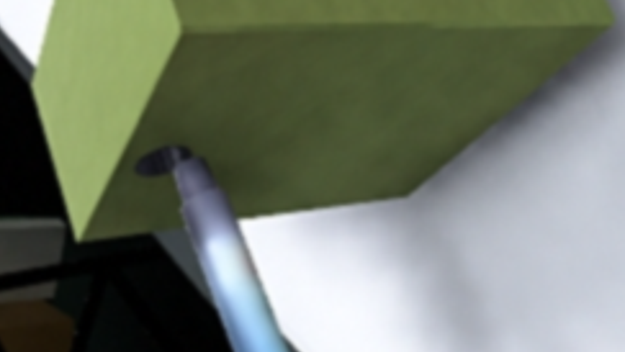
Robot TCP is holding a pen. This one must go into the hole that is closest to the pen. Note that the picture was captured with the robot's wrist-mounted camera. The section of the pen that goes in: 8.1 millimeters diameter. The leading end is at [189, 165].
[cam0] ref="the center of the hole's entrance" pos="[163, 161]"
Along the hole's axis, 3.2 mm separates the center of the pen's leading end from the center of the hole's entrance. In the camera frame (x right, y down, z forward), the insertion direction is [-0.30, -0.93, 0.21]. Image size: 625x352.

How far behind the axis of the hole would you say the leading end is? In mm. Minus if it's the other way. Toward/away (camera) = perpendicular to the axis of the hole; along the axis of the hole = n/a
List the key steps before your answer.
Leading end at [189, 165], hole at [163, 161]
Gap along the axis ≈ 3.2 mm
Pushed straight in, it lands at [184, 148]
Its miss has a component of 6.1 px toward the viewer
Scale that way ≈ 2.68 px/mm
Offset = 6.1 / 2.68 = 2.3 mm
Answer: -2.3
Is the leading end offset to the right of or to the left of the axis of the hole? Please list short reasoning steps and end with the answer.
Leading end at [189, 165], hole at [163, 161]
Gap along the axis ≈ 3.2 mm
Pushed straight in, it lands at [184, 148]
Its miss has a component of 23.7 px to the right
Scale that way ≈ 6.02 px/mm
Offset = 23.7 / 6.02 = 3.9 mm
Answer: right
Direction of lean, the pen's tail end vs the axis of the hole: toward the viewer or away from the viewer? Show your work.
Leading end at [189, 165]
30 mm back along its center line: [254, 334]
If it were straight, that would be at [245, 335]
The difference has a component of 1.9 px away from the viewer
At about 1.34 px/mm, that's 1.9 / 1.34 = 1.4 mm
Its tail end leans asin(1.4 / 30) = 3° that way, so its leading end points toward the viewer
Answer: away
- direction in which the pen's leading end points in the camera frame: [-0.35, -0.92, 0.16]
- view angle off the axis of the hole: 65°
